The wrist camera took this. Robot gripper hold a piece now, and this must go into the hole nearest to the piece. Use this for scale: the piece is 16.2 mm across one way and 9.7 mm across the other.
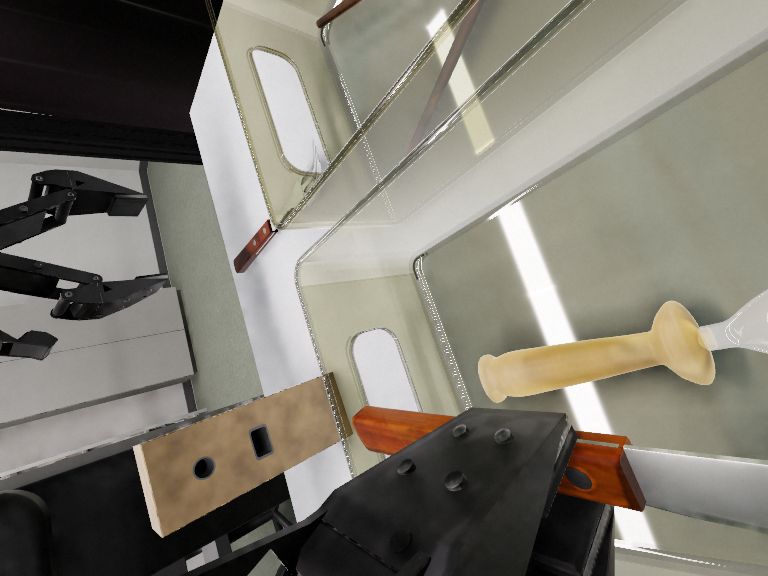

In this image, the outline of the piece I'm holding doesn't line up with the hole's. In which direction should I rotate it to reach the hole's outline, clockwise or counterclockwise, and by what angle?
Clockwise, 16.2°.
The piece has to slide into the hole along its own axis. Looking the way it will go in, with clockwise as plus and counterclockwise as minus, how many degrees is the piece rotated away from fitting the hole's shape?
-16.2°
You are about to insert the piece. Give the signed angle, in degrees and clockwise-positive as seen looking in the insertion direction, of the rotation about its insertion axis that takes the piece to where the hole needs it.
+16.2°
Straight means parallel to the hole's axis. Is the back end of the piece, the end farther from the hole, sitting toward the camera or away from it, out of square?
Toward the camera
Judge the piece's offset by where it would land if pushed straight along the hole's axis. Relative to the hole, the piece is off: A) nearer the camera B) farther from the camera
A
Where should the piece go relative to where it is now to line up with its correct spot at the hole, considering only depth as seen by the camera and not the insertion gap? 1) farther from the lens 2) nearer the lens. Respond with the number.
1
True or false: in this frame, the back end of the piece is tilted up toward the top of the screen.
False
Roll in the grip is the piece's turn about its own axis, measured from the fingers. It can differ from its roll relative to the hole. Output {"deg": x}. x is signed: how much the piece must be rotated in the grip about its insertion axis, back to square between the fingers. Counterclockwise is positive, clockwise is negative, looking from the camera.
{"deg": 3.7}
